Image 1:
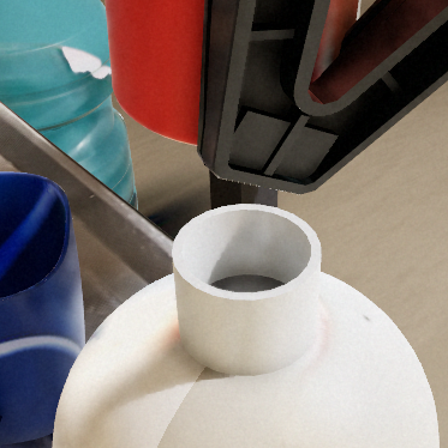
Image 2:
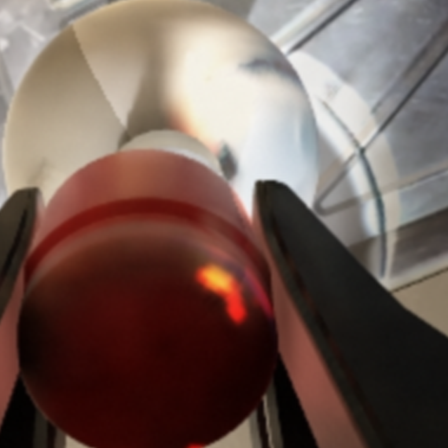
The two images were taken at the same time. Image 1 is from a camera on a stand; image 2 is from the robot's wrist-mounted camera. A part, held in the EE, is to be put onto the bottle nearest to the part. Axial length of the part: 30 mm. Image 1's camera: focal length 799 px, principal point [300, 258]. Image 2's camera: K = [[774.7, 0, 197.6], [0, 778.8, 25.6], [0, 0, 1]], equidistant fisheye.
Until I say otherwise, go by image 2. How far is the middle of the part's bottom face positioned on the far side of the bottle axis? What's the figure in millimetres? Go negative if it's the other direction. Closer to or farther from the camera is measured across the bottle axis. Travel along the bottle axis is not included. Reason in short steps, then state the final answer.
Image 2: leading end at [145, 250], bottle at [167, 212]
Image 1: leading end at [231, 95], bottle at [247, 248]
Let g be the gap along the axis, d the offset away from image 2's camera, and s the offset to the right in image 2
s ≈ -3.3 mm
In image 2 it looks 4.6 mm out along the axis: 0.28 g + 0.96 d + 0.04 s = 4.6
In image 1 it looks 18.9 mm out along the axis: 0.76 g + 0.26 d + 0.59 s = 18.9
Solving: g = 28.6 mm, d = -3.4 mm
=> -3.4

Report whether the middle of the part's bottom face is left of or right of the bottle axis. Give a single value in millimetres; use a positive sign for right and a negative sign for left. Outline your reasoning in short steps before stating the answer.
Leading end at [145, 250], bottle at [167, 212]
Gap along the axis ≈ 28.4 mm
Pushed straight on, it lands at [146, 194]
Its miss has a component of 20.0 px left
Scale that way ≈ 6.03 px/mm
Offset = 20.0 / 6.03 = 3.3 mm
=> -3.3
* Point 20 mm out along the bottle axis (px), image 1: [245, 134]
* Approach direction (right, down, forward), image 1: [-0.03, 0.75, 0.66]
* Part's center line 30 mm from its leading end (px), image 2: [148, 364]
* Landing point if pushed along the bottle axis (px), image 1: [235, 267]

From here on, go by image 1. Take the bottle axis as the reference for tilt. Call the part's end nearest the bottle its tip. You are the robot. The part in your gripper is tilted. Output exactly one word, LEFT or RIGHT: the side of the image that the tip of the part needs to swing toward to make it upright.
RIGHT

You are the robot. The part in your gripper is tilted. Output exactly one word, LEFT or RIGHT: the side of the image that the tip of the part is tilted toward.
LEFT
